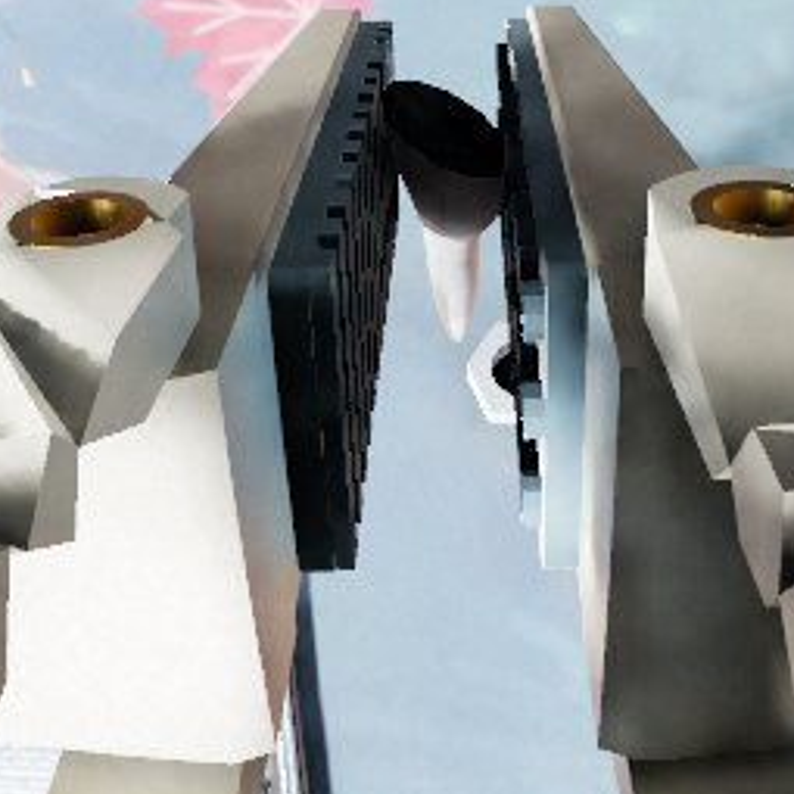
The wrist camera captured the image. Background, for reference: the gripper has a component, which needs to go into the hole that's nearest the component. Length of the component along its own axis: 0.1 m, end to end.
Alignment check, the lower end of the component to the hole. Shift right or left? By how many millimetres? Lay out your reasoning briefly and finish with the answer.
Bottom at [458, 330], hole at [520, 367]
Gap along the axis ≈ 0.5 mm
Pushed straight in, it lands at [458, 330]
Its miss has a component of 62.0 px left
Scale that way ≈ 6.24 px/mm
Offset = 62.0 / 6.24 = 9.9 mm
Final answer: Right, 9.9 mm
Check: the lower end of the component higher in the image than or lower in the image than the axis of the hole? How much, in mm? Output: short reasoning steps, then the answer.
Bottom at [458, 330], hole at [520, 367]
Gap along the axis ≈ 0.5 mm
Pushed straight in, it lands at [458, 330]
Its miss has a component of 37.2 px up in the image
Scale that way ≈ 6.12 px/mm
Offset = 37.2 / 6.12 = 6.1 mm
Final answer: Higher, 6.1 mm
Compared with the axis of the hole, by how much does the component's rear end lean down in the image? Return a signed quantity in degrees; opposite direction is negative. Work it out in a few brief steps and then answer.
Bottom at [458, 330]
50 mm back along its center line: [453, 265]
If it were straight, that would be at [451, 263]
The difference has a component of 2.0 px down in the image
At about 8.2 px/mm, that's 2.0 / 8.2 = 0.2 mm
Its rear end leans asin(0.2 / 50) = 0° that way
Final answer: 0
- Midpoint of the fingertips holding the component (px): [445, 122]
